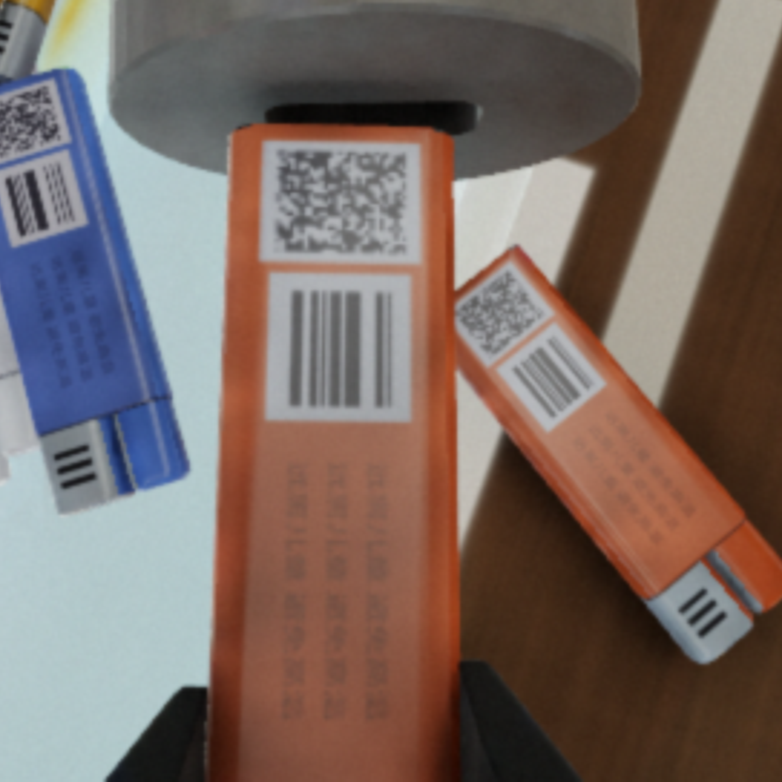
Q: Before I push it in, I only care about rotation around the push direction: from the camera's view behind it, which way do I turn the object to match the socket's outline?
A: Counterclockwise
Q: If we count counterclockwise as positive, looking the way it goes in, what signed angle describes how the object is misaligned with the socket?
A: -3°
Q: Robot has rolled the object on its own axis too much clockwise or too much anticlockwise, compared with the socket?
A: clockwise
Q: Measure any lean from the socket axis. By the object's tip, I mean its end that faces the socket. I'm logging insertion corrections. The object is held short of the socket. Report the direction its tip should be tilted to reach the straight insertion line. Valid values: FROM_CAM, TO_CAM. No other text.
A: TO_CAM
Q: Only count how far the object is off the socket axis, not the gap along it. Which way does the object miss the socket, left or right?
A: left
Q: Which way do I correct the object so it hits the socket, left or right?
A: right
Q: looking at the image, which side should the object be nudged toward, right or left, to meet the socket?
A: right
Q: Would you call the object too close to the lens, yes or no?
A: Yes
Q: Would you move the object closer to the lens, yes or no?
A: No
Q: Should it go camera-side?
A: No.
